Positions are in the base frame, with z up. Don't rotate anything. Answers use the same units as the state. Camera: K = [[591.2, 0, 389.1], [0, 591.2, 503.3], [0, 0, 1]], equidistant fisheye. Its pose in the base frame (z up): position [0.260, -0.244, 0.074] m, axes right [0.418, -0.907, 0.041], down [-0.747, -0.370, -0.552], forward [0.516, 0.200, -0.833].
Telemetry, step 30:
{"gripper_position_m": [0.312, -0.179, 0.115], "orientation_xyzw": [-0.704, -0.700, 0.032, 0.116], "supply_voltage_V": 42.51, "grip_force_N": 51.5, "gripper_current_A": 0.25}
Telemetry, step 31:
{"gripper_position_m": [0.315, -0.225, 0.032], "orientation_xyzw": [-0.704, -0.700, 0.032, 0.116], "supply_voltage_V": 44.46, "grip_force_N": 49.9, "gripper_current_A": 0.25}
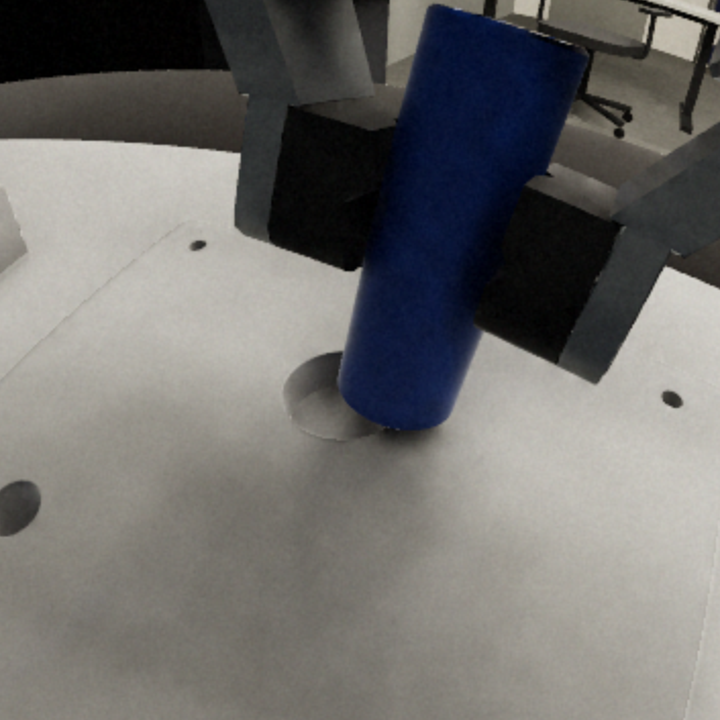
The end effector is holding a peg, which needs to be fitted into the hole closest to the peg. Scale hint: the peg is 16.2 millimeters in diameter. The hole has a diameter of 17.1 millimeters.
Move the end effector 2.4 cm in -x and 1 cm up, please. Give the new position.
[0.291, -0.225, 0.042]
